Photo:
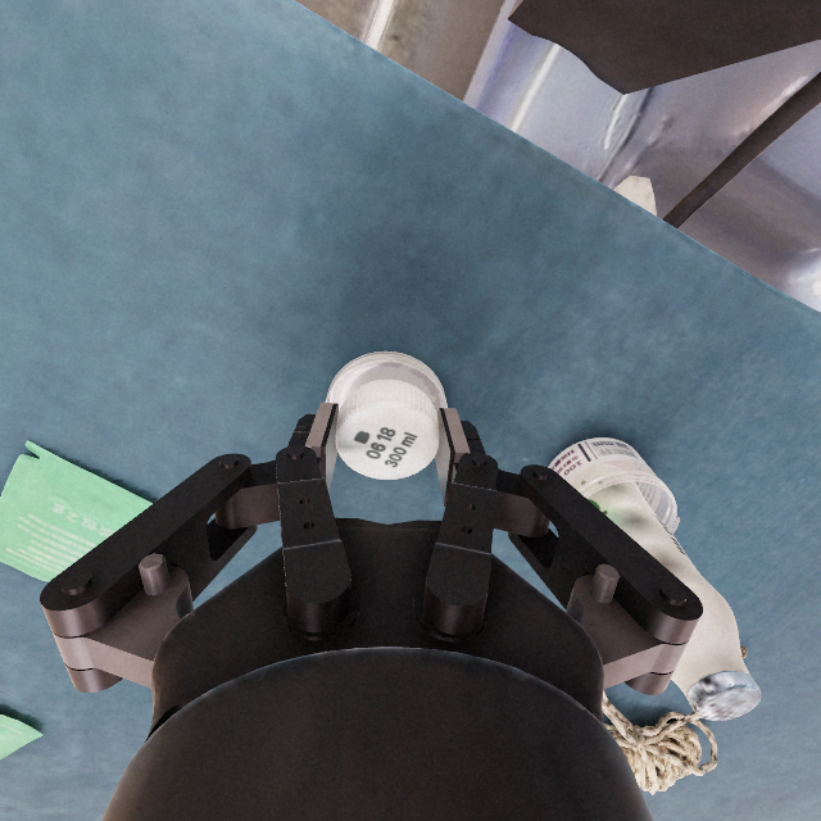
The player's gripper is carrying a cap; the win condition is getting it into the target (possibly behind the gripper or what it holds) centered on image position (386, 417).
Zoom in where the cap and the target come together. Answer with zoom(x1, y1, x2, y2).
zoom(230, 200, 550, 520)
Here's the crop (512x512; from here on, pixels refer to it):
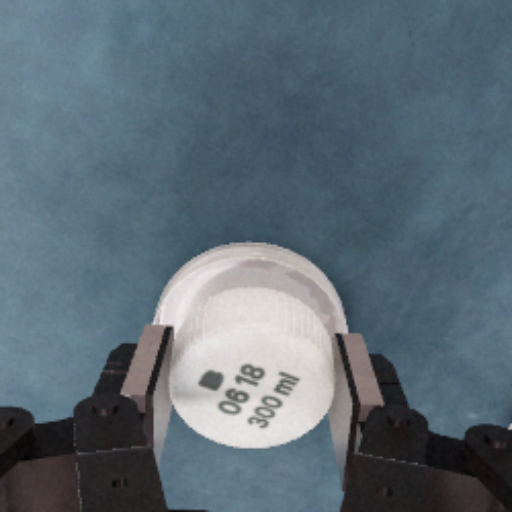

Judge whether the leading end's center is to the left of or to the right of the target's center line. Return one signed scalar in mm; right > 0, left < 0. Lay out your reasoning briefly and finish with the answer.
Leading end at (253, 348), target at (250, 348)
Gap along the axis ≈ 26.7 mm
Pushed straight in, it lands at (253, 302)
Its miss has a component of 2.9 px right
Scale that way ≈ 3.36 px/mm
Offset = 2.9 / 3.36 = 0.9 mm
Final answer: 0.9

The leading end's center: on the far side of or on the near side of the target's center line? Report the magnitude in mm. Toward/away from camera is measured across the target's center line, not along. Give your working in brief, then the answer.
Leading end at (253, 348), target at (250, 348)
Gap along the axis ≈ 26.7 mm
Pushed straight in, it lands at (253, 302)
Its miss has a component of 45.8 px to the near side
Scale that way ≈ 2.97 px/mm
Offset = 45.8 / 2.97 = 15.4 mm
Final answer: Near side, 15.4 mm

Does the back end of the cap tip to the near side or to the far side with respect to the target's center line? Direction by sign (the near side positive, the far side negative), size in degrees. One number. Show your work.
Leading end at (253, 348)
10 mm back along its center line: (252, 373)
If it were straight, that would be at (252, 368)
The difference has a component of 5.5 px to the far side
At about 3.44 px/mm, that's 5.5 / 3.44 = 1.6 mm
Its back end leans asin(1.6 / 10) = 9° that way, so its leading end points to the near side
Final answer: -9
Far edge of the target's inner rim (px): (248, 427)
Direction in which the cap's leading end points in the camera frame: [-0.02, -0.62, 0.79]
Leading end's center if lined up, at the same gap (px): (249, 397)
